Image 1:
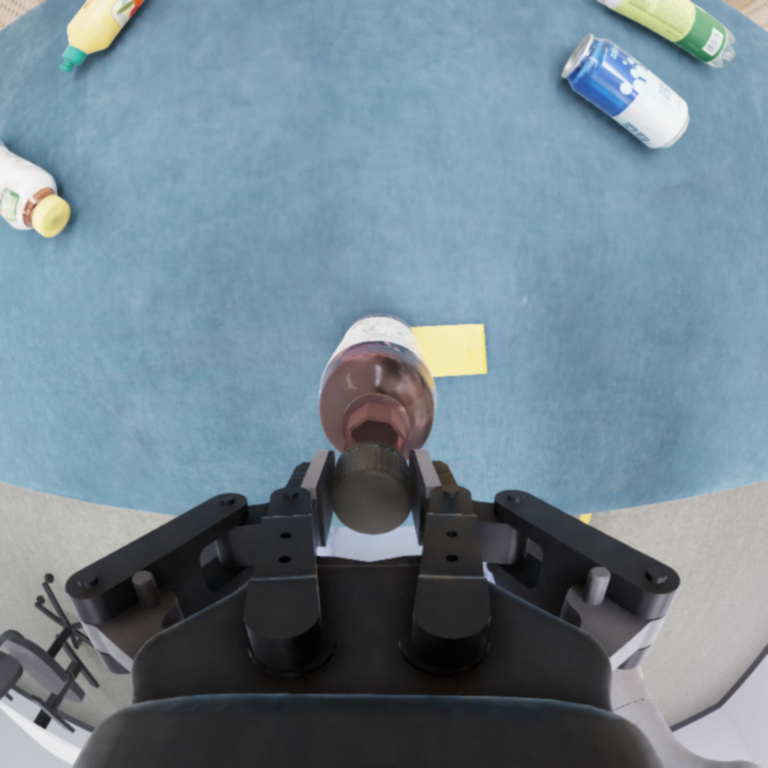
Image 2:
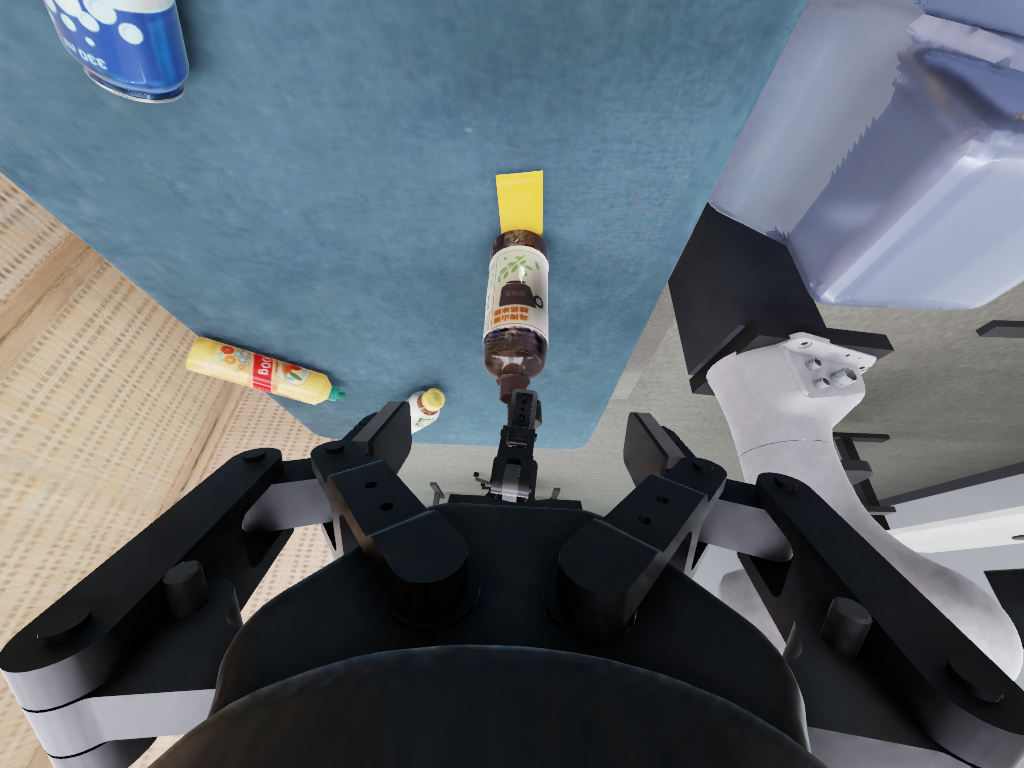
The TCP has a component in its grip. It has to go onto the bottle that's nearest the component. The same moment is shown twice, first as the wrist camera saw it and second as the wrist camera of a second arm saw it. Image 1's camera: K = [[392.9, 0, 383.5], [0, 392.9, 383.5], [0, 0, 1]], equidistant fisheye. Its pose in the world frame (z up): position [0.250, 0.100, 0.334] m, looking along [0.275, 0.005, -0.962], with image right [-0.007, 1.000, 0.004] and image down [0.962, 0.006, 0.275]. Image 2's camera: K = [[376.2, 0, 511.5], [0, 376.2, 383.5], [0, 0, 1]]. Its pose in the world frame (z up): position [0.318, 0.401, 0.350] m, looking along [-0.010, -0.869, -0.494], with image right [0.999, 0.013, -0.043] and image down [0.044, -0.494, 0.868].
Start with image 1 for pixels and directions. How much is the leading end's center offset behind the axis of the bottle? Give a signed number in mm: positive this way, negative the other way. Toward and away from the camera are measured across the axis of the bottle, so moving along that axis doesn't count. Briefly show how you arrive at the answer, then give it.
Image 1: leading end at [372, 475], bottle at [374, 445]
Image 2: leading end at [524, 404], bottle at [512, 399]
Let g be the gap along the axis, d the offset away from image 1's camera, and s the offset to the right in image 1
s ≈ -0.3 mm
In image 1 it looks 11.8 mm out along the axis: 0.42 g + 0.91 d = 11.8
In image 2 it looks 4.6 mm out along the axis: 0.89 g + 0.02 d - 0.46 s = 4.6
Solving: g = 4.8 mm, d = 10.8 mm
=> 10.8
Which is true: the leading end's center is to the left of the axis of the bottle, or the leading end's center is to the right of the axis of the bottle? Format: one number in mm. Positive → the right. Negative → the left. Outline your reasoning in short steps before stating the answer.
Leading end at [372, 475], bottle at [374, 445]
Gap along the axis ≈ 4.8 mm
Pushed straight on, it lands at [372, 469]
Its miss has a component of 0.8 px to the left
Scale that way ≈ 2.5 px/mm
Offset = 0.8 / 2.5 = 0.3 mm
=> -0.3
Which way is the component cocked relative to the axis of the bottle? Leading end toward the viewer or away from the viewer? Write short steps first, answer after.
If it were straight, the component would be seen about 29° from end-on
It's seen about 34° from end-on
Its rear end leans 34 - 29 = 5° away from the viewer, so its leading end points toward the viewer
=> Toward
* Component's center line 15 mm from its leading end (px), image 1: [371, 497]
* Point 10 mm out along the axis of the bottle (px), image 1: [373, 456]
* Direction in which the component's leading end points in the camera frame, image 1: [-0.02, -0.35, 0.94]
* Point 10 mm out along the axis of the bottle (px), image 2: [511, 408]
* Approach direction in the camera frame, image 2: [0.04, -0.87, 0.49]
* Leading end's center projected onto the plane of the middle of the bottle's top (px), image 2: [524, 399]
